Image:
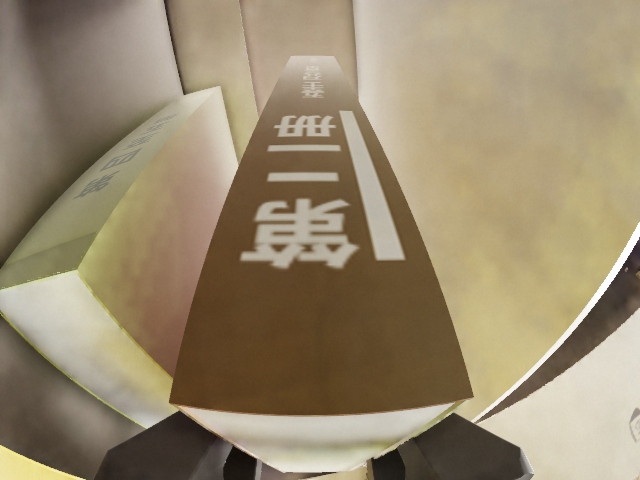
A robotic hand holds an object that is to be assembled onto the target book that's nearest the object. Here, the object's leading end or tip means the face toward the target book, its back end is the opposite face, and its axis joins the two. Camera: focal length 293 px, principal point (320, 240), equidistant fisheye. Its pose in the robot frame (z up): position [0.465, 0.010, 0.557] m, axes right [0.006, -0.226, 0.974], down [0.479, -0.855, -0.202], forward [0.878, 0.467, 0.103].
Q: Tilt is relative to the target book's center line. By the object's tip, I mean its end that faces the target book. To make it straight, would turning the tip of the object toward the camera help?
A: Yes

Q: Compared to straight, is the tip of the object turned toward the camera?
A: No

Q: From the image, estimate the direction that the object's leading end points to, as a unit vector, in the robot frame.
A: [-0.03, 0.20, -0.98]

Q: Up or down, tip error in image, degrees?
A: Up 11°

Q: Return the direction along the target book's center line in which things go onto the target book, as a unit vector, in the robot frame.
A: [0.00, 0.00, -1.00]

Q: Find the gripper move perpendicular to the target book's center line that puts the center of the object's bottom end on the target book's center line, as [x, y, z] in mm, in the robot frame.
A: [19.9, 16.0, 0.0]

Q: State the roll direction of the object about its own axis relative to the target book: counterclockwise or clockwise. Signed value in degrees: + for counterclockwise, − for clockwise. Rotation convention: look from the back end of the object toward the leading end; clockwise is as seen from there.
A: 6

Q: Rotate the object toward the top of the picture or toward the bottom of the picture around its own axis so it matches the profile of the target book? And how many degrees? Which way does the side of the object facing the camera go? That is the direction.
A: 6° up

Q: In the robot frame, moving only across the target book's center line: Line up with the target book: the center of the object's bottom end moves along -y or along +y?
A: +y

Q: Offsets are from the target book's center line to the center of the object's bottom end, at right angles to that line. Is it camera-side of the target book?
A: Yes.

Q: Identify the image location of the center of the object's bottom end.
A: (280, 219)

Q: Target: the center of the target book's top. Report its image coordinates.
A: (229, 226)

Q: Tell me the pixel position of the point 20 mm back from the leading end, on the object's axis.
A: (313, 219)

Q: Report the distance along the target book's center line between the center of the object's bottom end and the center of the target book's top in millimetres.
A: 36.8 mm

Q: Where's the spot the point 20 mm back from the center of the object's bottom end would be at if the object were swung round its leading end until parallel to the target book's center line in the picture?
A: (312, 212)

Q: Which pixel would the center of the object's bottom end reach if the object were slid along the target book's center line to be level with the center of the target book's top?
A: (222, 231)

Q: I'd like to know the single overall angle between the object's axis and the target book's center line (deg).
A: 12
